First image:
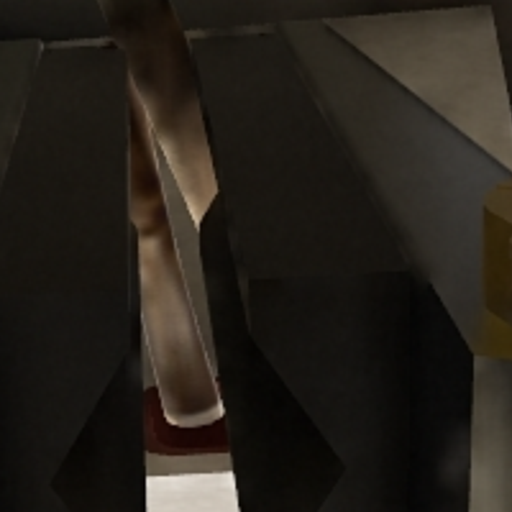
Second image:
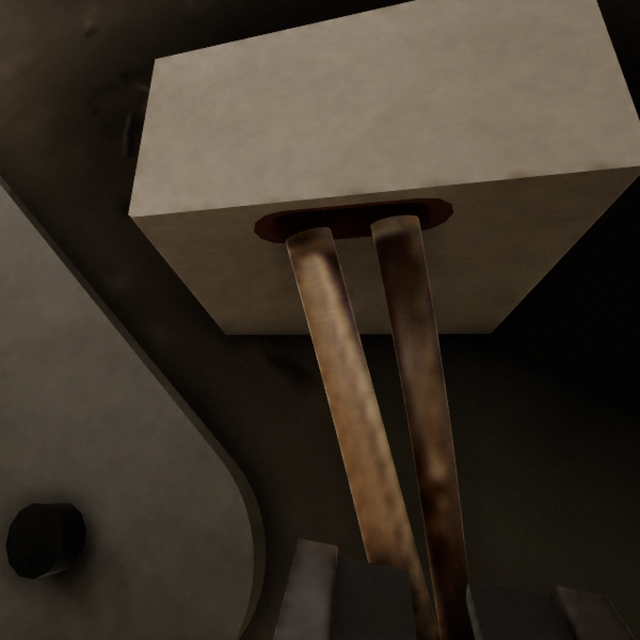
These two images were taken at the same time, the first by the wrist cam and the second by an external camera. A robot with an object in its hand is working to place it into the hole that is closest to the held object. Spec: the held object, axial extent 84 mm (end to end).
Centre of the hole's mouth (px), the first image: [255, 410]
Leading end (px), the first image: [253, 409]
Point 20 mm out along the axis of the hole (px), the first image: [251, 328]
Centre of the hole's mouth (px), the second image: [346, 223]
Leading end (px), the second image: [348, 225]
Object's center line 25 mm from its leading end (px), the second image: [379, 365]
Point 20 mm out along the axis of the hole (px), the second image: [350, 331]
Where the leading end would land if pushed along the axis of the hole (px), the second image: [348, 222]
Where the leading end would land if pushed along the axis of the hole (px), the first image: [253, 411]

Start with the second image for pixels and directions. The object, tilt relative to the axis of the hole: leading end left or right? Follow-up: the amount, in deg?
Left, 8°

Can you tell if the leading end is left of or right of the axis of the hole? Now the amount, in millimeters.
Right, 0.3 mm
